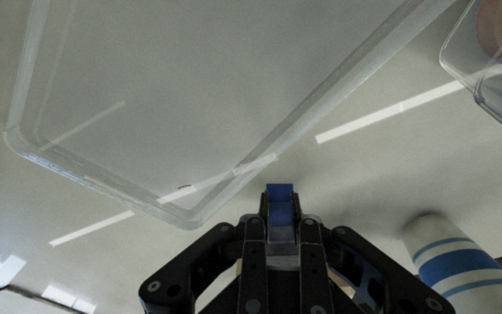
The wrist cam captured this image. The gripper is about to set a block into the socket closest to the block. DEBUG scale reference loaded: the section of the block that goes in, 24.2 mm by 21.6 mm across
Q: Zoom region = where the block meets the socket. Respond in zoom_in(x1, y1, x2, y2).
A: zoom_in(220, 160, 320, 260)
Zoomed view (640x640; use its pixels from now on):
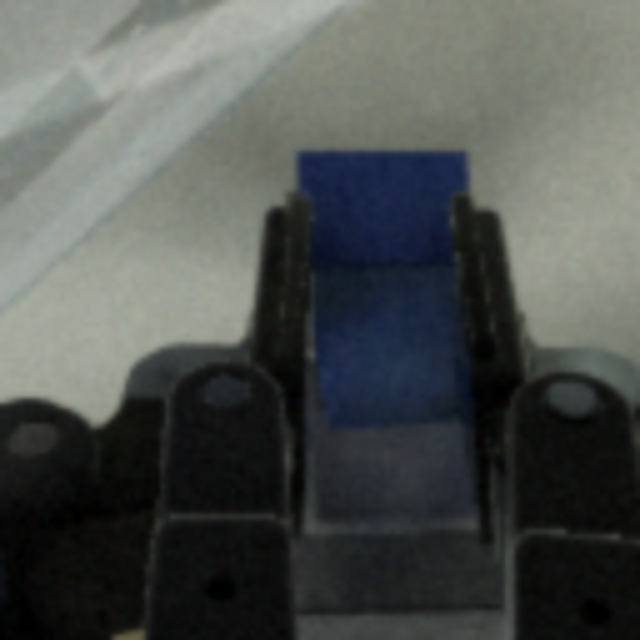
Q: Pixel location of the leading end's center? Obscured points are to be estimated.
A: [396, 368]
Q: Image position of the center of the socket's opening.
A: [396, 432]
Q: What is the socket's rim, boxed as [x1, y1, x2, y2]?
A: [308, 352, 482, 522]
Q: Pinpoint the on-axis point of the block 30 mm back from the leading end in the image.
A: [384, 191]
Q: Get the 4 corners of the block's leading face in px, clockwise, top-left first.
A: [320, 316], [456, 307], [479, 427], [327, 436]
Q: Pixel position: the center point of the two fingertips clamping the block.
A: [385, 263]
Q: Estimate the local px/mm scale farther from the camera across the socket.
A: 6.0
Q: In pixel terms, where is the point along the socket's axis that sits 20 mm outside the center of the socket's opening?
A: [391, 338]
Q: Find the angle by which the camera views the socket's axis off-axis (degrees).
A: 36°
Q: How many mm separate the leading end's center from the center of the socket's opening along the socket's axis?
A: 7.5 mm
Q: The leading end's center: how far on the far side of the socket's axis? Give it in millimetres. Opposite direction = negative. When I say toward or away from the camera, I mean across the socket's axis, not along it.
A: +5.1
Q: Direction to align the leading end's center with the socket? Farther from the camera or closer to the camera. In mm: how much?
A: Closer, 5.1 mm
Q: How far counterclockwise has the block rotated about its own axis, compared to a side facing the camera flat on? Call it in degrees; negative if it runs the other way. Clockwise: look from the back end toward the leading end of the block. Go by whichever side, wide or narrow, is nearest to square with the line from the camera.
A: +2
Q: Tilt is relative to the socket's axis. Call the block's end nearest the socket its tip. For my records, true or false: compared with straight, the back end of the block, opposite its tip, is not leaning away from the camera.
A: False
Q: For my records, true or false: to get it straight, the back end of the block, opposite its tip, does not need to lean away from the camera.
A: True
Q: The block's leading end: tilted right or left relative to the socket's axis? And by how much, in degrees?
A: Right, 1°
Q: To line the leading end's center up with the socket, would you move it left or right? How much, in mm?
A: Left, 0.4 mm
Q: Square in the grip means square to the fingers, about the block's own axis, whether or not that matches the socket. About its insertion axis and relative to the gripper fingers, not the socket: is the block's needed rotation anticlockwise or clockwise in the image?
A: clockwise
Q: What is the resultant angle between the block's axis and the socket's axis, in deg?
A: 9°
